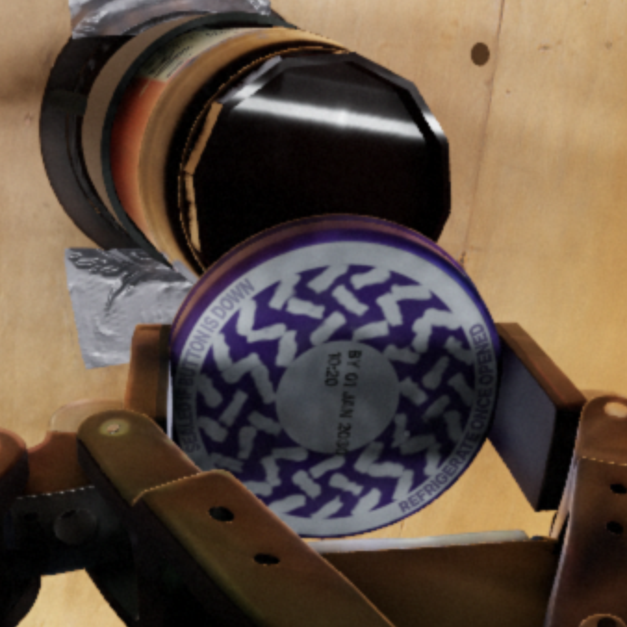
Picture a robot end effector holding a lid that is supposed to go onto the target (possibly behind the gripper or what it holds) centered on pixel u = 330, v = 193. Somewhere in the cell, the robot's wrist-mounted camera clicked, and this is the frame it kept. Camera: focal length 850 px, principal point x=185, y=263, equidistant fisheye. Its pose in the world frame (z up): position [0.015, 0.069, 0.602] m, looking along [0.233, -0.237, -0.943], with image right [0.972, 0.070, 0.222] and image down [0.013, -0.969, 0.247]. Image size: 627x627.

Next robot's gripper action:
Tilt the lid's back end 13° right and 3° up in the image, pivoting on its leading end. Move the lid 6.4 mm right and 33.1 mm up in the image. Then push it straight on.

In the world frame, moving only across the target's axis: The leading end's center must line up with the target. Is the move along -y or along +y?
+y

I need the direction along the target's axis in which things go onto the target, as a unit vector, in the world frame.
[0.00, 0.00, -1.00]

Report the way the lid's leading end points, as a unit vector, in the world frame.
[0.23, 0.07, -0.97]

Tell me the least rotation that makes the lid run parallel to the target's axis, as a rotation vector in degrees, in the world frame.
[-4, 13, 0]

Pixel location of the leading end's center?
x=331, y=378

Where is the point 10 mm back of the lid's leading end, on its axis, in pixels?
x=339, y=401

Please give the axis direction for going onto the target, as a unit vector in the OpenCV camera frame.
[-0.22, -0.25, 0.94]

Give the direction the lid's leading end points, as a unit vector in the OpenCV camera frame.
[0.01, -0.31, 0.95]

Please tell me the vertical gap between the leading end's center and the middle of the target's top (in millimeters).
20.5

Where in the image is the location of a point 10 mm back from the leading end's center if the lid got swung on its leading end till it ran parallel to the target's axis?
x=351, y=398

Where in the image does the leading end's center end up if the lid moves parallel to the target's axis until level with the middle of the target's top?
x=296, y=344
